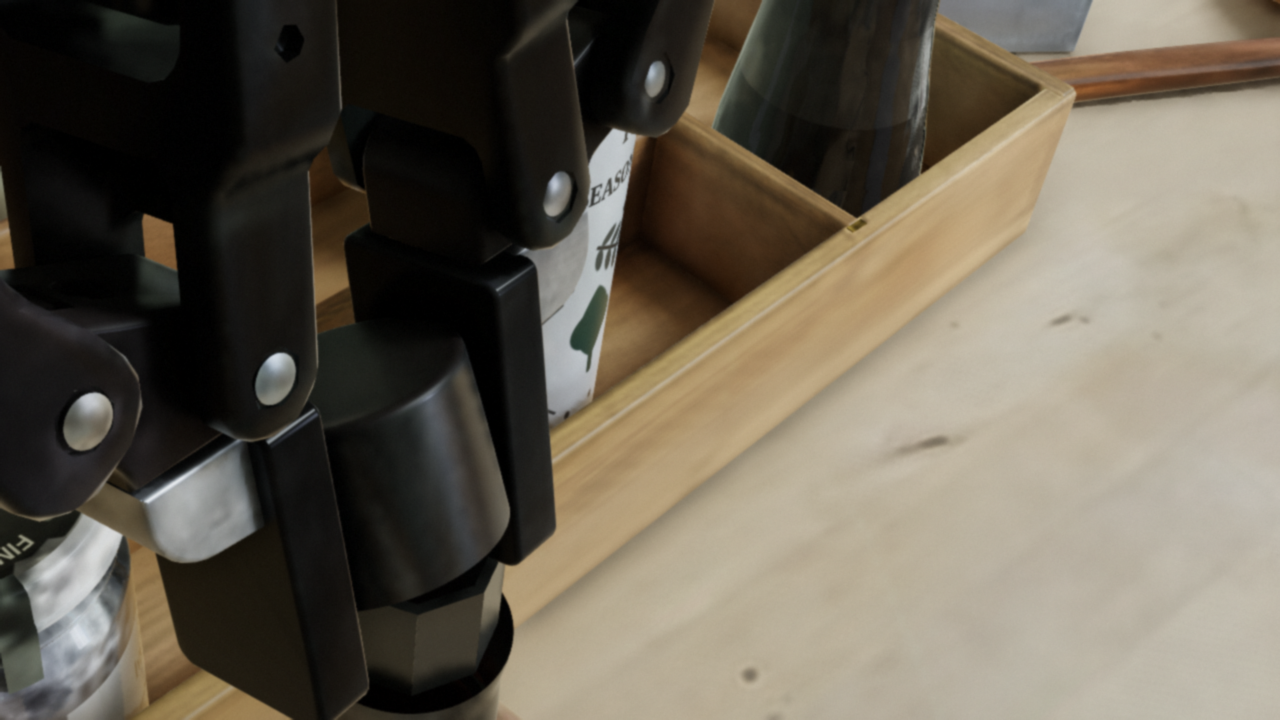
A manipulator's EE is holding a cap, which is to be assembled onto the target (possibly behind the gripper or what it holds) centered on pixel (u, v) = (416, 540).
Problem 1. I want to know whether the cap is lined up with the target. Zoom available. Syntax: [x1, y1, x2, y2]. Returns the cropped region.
[50, 220, 550, 720]
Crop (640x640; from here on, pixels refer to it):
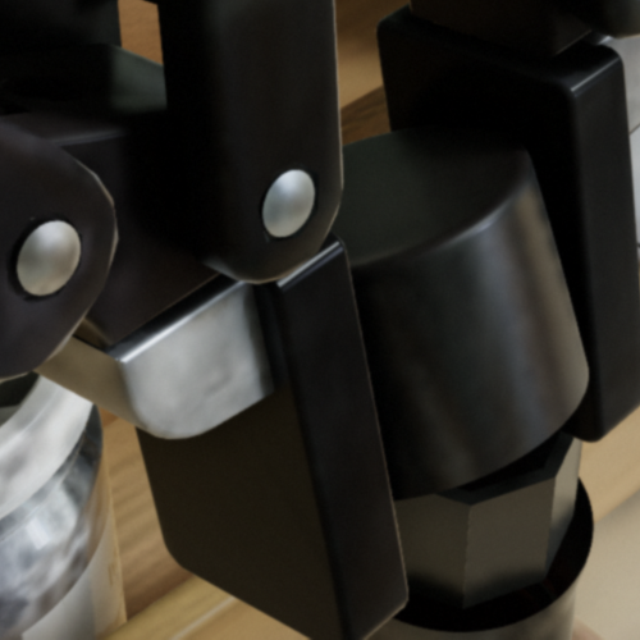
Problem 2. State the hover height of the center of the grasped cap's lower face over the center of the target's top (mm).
14.7 mm
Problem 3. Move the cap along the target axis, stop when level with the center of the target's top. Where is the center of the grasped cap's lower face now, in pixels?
(432, 518)
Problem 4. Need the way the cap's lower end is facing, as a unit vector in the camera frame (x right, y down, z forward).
[0.23, 0.88, 0.42]
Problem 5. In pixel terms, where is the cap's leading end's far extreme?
(461, 332)
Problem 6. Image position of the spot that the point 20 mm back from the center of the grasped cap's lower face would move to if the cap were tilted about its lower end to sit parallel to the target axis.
(447, 243)
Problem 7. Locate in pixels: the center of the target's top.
(469, 410)
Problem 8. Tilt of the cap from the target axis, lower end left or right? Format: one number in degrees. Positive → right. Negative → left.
20
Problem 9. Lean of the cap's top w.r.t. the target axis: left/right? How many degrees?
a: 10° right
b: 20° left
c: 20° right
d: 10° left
b
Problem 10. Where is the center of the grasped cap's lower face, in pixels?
(438, 410)
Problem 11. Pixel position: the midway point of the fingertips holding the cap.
(420, 481)
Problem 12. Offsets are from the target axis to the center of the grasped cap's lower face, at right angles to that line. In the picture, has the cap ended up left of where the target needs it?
Yes
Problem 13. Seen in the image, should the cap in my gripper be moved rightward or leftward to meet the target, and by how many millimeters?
Rightward, 2.7 mm
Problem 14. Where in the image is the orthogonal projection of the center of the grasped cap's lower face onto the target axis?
(477, 302)
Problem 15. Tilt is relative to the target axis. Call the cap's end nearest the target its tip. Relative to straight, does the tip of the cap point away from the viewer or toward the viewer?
toward
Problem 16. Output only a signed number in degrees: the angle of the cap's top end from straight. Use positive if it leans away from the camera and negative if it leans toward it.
20
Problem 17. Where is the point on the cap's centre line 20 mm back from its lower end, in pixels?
(364, 200)
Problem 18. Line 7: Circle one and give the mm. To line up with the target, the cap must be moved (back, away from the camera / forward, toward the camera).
Back, away from the camera, 12.5 mm
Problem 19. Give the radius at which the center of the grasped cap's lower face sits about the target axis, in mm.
12.8 mm
